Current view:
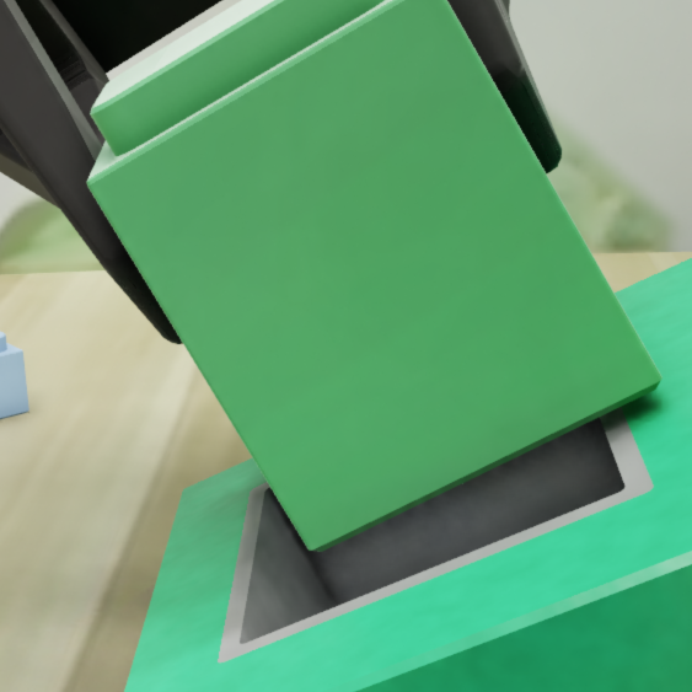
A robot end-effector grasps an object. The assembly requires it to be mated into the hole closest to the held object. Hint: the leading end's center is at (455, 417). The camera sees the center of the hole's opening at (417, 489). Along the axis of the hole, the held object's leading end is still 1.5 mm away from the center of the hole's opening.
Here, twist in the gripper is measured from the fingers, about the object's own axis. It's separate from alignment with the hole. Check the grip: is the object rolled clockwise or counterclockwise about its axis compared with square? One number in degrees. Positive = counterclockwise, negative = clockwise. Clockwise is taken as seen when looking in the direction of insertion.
0

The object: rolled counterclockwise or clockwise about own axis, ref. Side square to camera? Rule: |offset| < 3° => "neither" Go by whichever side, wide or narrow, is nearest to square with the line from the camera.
neither

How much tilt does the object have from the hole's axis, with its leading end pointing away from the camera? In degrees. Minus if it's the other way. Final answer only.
0

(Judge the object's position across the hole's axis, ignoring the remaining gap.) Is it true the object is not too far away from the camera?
No

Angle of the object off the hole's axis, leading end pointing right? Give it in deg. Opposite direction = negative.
1

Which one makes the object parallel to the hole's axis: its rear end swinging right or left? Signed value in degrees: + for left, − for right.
-1

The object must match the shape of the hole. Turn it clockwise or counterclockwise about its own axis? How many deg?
7° clockwise

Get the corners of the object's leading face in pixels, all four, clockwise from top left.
(293, 441), (577, 295), (669, 387), (313, 559)

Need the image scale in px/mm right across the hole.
11.5

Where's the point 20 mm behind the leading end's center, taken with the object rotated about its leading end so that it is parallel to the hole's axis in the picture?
(350, 235)

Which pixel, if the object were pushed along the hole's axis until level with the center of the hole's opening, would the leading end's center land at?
(463, 431)

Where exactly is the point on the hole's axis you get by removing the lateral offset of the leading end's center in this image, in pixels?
(409, 475)
